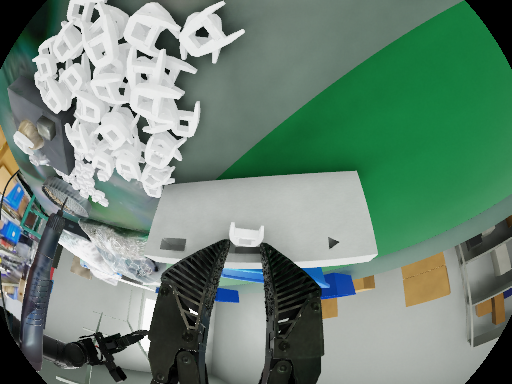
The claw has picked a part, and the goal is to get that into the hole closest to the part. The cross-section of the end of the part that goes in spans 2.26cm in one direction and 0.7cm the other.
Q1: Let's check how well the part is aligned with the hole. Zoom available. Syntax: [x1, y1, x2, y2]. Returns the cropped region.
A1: [200, 200, 300, 300]
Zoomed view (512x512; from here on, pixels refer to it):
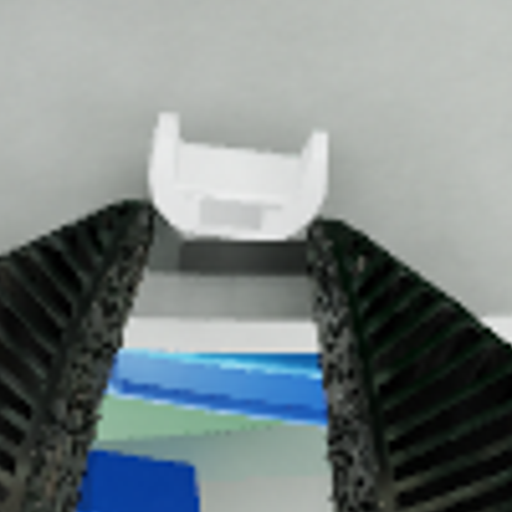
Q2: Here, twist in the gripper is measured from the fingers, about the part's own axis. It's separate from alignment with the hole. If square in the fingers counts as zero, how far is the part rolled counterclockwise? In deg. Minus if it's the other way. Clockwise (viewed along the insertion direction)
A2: -1
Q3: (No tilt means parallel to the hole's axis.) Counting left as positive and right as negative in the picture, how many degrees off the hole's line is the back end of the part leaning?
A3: -16°
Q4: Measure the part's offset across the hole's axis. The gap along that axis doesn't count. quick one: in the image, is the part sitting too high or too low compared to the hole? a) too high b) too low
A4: a
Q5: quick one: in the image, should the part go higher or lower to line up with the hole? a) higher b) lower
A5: b
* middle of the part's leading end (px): [230, 216]
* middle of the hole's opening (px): [232, 237]
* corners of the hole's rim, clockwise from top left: [150, 202], [322, 200], [320, 274], [143, 273]
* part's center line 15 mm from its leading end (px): [235, 184]
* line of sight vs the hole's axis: 23°
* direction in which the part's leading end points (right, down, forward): [-0.10, 0.53, 0.84]
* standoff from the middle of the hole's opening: 5 mm
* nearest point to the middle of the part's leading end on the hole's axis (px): [225, 228]
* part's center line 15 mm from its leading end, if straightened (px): [205, 179]
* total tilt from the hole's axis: 16°
